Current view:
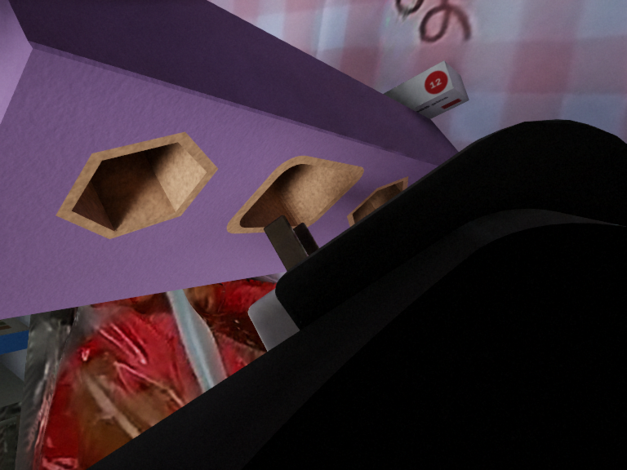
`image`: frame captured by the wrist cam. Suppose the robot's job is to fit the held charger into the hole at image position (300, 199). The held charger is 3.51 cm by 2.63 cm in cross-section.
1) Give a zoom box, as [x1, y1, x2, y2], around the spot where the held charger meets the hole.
[60, 0, 440, 380]
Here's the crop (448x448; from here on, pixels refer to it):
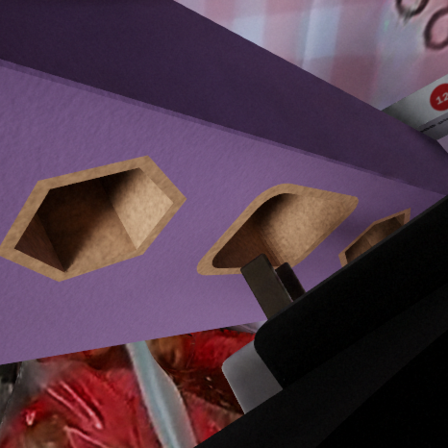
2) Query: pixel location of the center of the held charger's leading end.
[264, 265]
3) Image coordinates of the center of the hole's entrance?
[283, 234]
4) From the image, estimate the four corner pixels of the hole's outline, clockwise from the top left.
[273, 190], [353, 204], [290, 266], [203, 268]
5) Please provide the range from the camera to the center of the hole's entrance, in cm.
13.3 cm
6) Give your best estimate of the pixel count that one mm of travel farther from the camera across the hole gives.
1.6
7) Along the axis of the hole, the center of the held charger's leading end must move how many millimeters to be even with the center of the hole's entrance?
12.9 mm
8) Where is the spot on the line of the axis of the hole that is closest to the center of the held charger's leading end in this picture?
[309, 274]
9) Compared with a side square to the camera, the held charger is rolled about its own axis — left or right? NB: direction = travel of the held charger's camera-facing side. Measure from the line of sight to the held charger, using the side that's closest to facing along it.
left
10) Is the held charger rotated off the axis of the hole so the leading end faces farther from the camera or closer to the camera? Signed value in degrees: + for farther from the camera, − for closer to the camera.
-2
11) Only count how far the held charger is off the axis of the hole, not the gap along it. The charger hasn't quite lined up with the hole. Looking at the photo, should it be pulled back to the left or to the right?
It should be pulled back to the right.
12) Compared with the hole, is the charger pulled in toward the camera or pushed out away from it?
Pulled in
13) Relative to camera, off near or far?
Near
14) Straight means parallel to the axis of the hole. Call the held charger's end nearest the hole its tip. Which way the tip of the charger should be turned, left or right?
It should be turned to the left.
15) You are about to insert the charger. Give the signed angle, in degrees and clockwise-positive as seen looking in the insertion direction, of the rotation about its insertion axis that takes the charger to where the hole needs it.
-16°
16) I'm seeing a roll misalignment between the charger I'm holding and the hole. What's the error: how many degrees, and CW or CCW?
16° CW
